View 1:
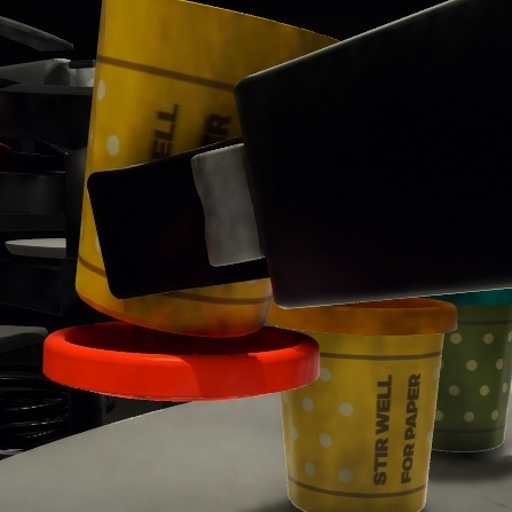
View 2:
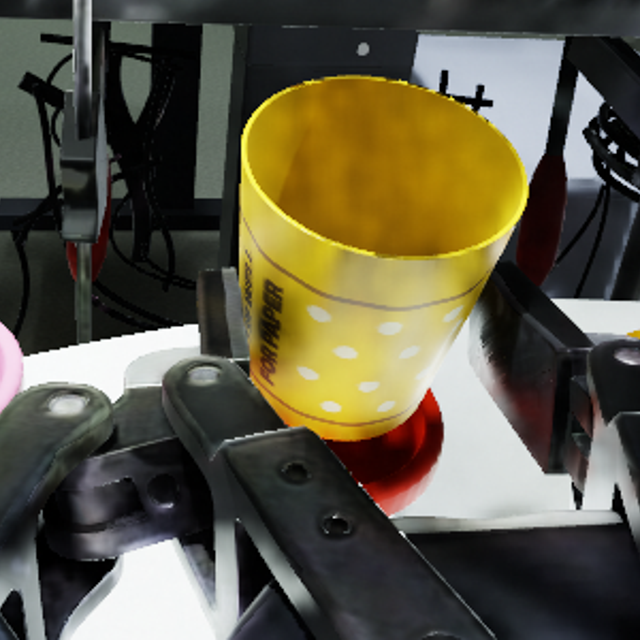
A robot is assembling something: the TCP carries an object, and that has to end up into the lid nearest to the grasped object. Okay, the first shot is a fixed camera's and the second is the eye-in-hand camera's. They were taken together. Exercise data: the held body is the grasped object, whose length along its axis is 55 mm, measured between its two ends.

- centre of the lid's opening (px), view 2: (315, 401)
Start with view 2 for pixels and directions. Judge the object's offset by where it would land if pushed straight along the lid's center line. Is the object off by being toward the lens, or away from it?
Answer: Away from the lens, 6.6 mm.
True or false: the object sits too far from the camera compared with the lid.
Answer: True
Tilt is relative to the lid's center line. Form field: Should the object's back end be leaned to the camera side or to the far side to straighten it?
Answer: The back end should be leaned 13° to the far side.
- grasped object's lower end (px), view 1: (169, 309)
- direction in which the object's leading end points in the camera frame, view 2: [-0.06, 0.75, 0.66]
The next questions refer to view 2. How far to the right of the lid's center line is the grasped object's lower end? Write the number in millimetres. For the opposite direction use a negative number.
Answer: 2.1
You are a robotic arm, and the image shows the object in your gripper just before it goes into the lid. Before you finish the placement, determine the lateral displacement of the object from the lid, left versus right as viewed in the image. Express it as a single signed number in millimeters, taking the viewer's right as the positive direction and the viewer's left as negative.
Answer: +2.1 mm
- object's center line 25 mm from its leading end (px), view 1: (195, 183)
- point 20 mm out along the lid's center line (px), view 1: (184, 230)
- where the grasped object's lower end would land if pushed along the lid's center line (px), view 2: (329, 381)
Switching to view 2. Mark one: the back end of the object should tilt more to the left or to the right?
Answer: left
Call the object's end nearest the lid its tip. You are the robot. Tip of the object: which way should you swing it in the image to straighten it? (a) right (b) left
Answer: a
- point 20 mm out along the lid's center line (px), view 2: (327, 319)
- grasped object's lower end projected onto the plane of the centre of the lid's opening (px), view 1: (169, 332)
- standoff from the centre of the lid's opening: 4.5 mm
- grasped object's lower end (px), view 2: (331, 364)
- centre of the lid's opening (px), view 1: (183, 337)
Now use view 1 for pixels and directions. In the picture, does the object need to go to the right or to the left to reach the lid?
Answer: It needs to go to the right.
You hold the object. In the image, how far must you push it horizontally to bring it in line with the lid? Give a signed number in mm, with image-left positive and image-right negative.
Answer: -2.7 mm
